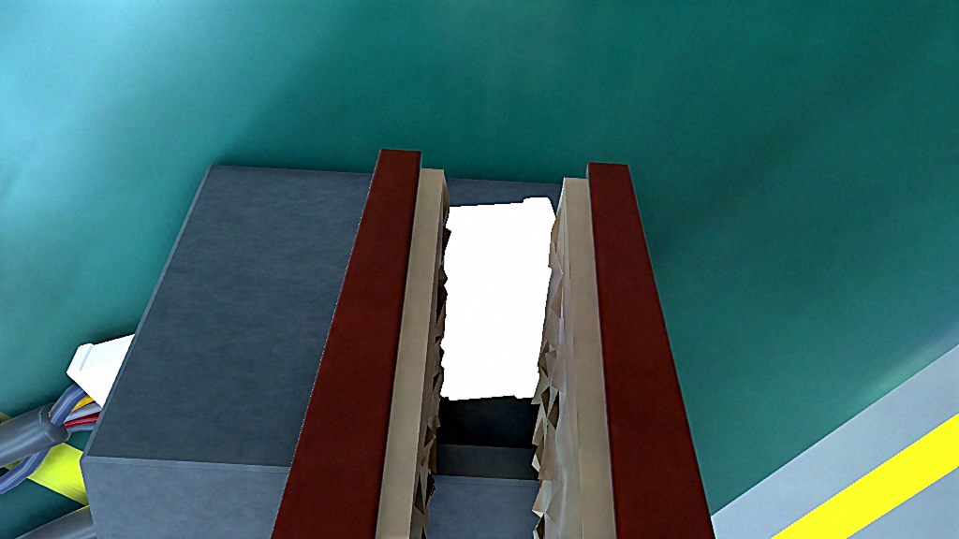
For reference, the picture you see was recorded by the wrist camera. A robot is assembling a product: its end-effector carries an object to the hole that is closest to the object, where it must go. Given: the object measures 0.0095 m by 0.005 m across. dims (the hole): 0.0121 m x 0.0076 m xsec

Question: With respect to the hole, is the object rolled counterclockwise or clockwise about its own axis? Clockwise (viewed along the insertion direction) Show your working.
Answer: Across its leading end, its midline runs from x=437, y=387 to x=534, y=379
Matched to the hole, that would run from x=436, y=379 to x=535, y=386
So it's rolled about 11° counterclockwise
Final answer: counterclockwise
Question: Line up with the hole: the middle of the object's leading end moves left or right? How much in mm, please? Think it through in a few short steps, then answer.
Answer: Leading end at x=485, y=383, hole at x=479, y=416
Gap along the axis ≈ 0.3 mm
Pushed straight in, it lands at x=485, y=385
Its miss has a component of 4.7 px right
Scale that way ≈ 10.52 px/mm
Offset = 4.7 / 10.52 = 0.4 mm
Final answer: left, 0.4 mm
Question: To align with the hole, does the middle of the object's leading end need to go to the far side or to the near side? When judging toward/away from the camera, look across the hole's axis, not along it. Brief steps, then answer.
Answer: Leading end at x=485, y=383, hole at x=479, y=416
Gap along the axis ≈ 0.3 mm
Pushed straight in, it lands at x=485, y=385
Its miss has a component of 31.4 px to the far side
Scale that way ≈ 7.21 px/mm
Offset = 31.4 / 7.21 = 4.4 mm
Final answer: near side
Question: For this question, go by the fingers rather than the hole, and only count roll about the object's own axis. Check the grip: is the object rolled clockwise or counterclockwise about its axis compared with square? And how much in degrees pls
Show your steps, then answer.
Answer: Across its leading end, its midline runs from x=437, y=387 to x=534, y=379
Square in the fingers, that would run from x=436, y=380 to x=535, y=386
So it's rolled about 11° counterclockwise
Final answer: counterclockwise, 11 degrees
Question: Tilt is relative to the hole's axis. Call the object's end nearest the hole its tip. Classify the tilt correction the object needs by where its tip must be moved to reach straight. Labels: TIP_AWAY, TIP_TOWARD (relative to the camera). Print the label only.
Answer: TIP_TOWARD
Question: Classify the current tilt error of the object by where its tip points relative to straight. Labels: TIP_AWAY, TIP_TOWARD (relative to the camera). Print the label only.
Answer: TIP_AWAY
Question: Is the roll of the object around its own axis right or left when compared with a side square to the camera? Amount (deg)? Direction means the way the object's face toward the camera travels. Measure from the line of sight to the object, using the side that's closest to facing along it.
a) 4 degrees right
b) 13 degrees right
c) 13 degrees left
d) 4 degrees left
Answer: b
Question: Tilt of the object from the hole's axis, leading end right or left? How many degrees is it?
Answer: left, 1 degree
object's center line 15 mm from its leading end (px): x=496, y=265
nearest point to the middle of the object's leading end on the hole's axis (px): x=479, y=414
